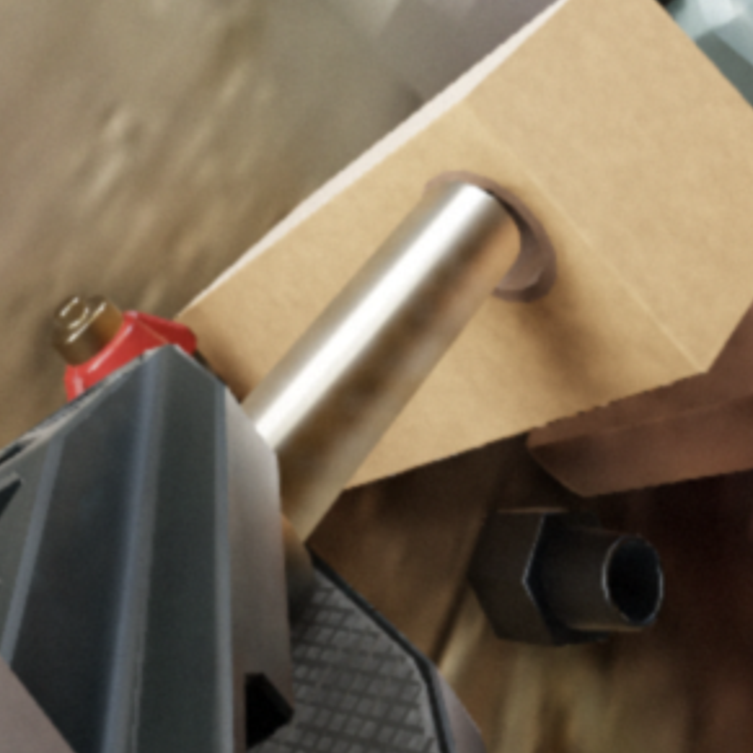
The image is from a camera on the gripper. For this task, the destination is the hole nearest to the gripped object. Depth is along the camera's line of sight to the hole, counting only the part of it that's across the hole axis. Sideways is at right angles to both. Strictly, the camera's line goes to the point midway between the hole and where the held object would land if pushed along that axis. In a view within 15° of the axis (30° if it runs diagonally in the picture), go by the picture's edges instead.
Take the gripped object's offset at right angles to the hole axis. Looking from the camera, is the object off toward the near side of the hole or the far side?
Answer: Near side

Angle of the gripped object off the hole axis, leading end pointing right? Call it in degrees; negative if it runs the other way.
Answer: -3
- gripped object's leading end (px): [473, 222]
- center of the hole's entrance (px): [486, 237]
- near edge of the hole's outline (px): [514, 207]
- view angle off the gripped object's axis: 51°
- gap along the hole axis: 5.3 mm
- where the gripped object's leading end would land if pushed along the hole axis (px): [499, 195]
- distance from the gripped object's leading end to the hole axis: 7.6 mm
